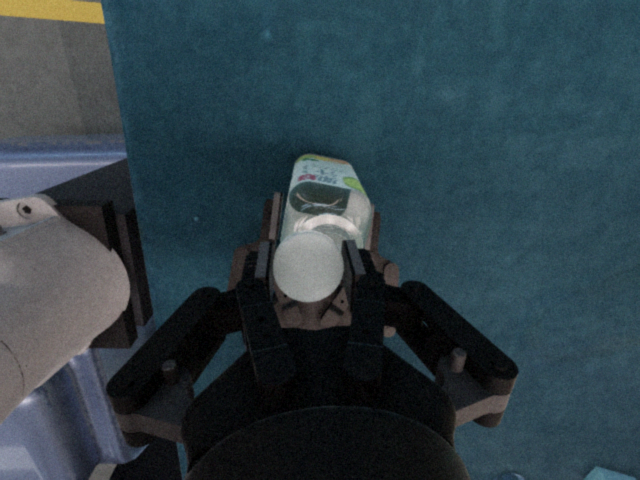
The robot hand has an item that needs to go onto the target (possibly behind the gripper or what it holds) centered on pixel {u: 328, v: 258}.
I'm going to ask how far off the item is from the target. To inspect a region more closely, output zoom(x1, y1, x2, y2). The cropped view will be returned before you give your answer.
zoom(230, 190, 390, 350)
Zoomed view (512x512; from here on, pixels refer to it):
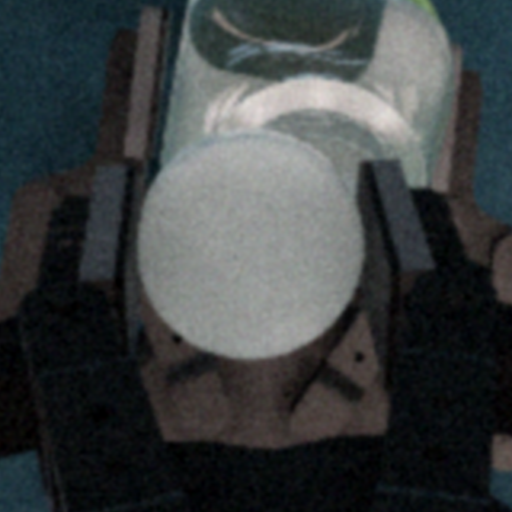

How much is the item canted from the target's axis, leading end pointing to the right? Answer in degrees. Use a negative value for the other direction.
-3

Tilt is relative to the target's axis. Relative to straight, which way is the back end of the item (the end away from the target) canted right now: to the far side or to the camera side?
Camera side

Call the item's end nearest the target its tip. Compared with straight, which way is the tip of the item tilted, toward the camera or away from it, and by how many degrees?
Away from the camera, 15°

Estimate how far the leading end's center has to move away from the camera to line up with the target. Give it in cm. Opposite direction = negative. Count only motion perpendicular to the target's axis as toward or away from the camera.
-0.06

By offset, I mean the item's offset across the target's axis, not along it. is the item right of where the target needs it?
no

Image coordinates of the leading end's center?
(248, 236)

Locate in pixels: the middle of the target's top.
(314, 218)

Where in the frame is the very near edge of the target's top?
(313, 134)

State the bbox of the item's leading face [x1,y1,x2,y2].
[138, 127, 357, 343]

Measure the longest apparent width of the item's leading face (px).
220

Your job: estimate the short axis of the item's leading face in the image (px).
215

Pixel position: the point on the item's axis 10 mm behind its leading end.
(251, 247)

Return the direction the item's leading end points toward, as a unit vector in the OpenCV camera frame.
[-0.07, -0.12, 0.99]

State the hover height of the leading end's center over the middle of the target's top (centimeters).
0.57

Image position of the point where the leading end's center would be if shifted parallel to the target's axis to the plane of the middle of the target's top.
(249, 223)

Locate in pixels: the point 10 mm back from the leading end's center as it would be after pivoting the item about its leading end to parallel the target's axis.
(248, 262)
